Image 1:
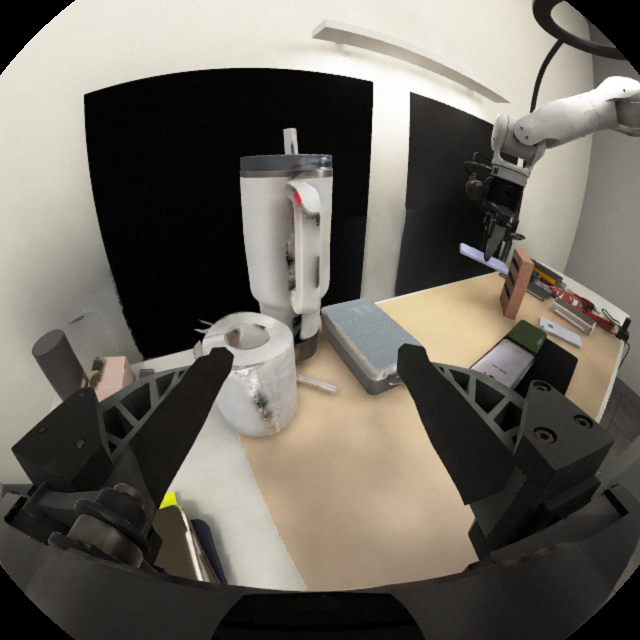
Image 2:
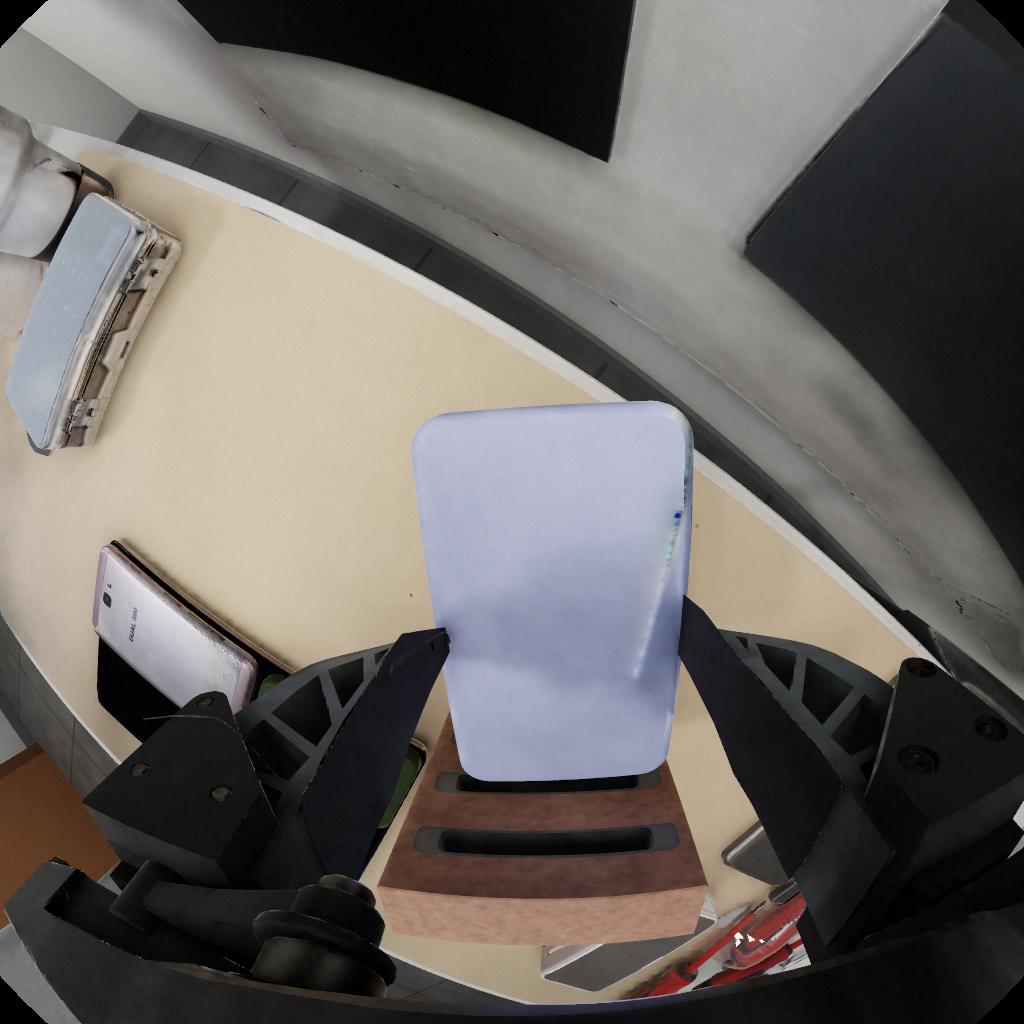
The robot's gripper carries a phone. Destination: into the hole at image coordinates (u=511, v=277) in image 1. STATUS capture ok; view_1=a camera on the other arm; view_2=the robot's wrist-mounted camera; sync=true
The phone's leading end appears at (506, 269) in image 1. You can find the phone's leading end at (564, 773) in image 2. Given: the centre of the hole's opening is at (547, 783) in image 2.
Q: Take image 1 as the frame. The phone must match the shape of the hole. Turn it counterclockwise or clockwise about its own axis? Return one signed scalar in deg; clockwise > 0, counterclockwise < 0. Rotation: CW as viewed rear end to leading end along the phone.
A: 1

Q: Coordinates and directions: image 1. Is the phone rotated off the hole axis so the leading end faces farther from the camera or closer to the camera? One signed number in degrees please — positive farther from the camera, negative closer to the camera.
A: 3

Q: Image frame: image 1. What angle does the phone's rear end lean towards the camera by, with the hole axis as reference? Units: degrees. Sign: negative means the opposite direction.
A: 3

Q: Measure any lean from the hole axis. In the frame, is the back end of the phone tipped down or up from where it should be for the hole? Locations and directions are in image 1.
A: up
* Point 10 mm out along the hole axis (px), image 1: (507, 276)
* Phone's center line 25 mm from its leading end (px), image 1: (496, 264)
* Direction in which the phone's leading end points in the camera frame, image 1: [0.88, 0.40, -0.27]
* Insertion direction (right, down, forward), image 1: [0.89, 0.26, -0.37]
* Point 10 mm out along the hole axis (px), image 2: (546, 762)
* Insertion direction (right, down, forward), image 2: [0.06, 0.99, 0.11]
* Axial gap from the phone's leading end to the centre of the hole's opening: 15 mm
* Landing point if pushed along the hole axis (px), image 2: (564, 805)
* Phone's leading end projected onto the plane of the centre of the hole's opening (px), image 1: (512, 271)

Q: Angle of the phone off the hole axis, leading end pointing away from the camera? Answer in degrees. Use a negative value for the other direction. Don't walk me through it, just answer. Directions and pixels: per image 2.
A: 10

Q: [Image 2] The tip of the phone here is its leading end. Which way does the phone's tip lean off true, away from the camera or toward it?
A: Away
